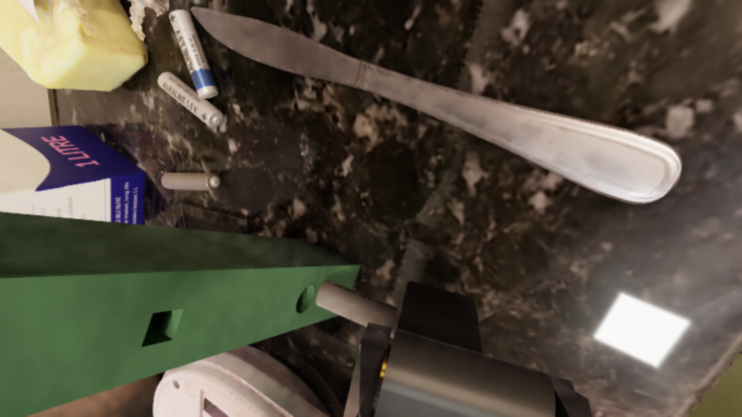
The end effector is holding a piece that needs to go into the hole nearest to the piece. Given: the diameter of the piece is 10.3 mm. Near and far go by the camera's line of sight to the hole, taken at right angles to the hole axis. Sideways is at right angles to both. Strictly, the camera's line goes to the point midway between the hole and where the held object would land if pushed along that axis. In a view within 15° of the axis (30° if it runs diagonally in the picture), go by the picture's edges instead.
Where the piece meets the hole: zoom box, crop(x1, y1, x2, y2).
crop(230, 190, 390, 350)
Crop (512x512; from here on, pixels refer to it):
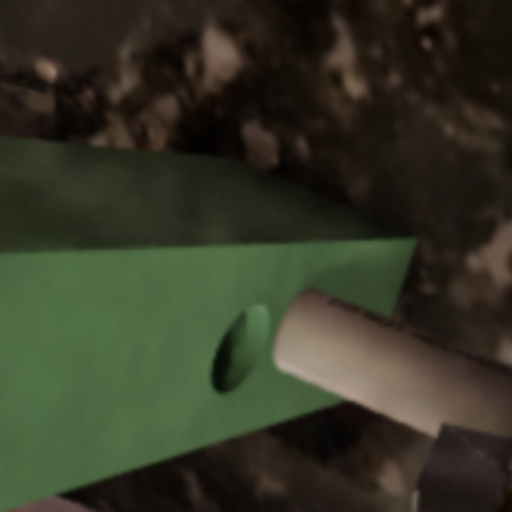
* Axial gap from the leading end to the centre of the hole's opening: 5.0 mm

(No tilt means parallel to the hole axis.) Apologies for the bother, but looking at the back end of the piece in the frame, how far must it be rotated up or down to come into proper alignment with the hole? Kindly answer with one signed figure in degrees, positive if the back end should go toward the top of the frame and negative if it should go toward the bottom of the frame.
-3°

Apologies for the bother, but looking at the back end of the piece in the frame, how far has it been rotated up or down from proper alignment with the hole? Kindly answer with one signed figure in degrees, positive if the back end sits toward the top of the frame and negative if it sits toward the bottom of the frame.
+3°
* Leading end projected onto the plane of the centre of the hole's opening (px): (259, 310)
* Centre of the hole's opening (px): (241, 349)
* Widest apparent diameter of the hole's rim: 97 px
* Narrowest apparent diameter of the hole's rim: 42 px
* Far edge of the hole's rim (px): (259, 357)

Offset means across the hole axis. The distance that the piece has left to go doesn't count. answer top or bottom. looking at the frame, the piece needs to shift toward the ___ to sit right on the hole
bottom

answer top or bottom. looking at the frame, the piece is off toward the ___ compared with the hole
top
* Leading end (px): (293, 326)
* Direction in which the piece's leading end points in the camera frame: [-0.90, -0.27, 0.35]
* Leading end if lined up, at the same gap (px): (274, 366)
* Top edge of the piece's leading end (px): (310, 286)
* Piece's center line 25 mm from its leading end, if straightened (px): (475, 414)
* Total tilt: 3°
